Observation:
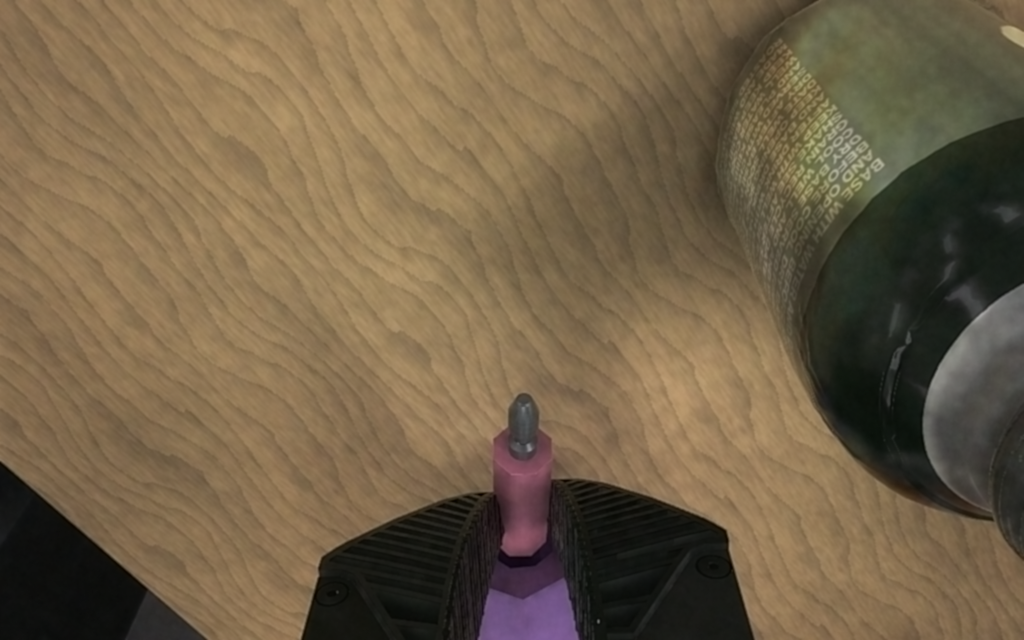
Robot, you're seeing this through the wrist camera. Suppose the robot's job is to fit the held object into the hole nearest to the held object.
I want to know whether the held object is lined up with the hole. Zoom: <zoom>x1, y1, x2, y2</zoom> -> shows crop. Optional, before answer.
<zoom>330, 330, 640, 640</zoom>
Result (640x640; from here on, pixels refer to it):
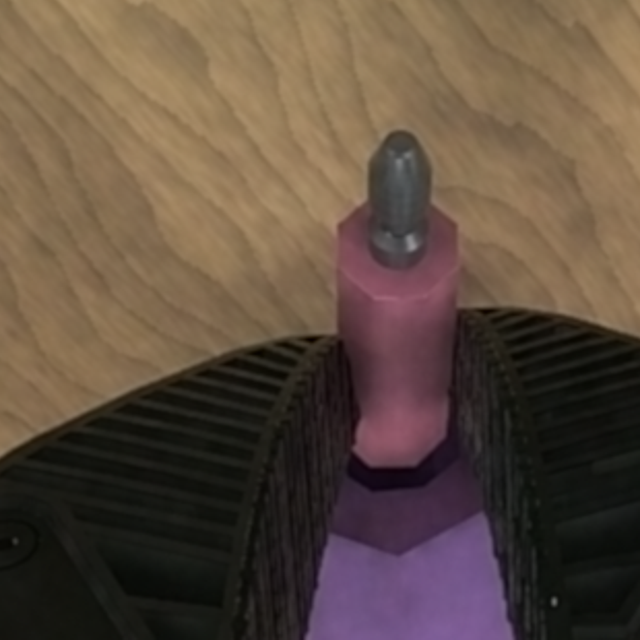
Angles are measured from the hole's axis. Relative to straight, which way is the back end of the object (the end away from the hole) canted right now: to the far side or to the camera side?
Camera side
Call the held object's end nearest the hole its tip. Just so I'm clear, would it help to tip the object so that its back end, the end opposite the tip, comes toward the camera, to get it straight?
No
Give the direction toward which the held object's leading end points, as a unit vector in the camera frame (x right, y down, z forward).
[-0.01, 0.62, 0.78]
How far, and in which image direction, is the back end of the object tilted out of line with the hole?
5° to the right
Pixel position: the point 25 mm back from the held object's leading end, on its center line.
(395, 309)
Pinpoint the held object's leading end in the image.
(391, 417)
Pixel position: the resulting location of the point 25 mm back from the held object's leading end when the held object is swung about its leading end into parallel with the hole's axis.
(360, 244)
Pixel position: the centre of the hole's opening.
(398, 445)
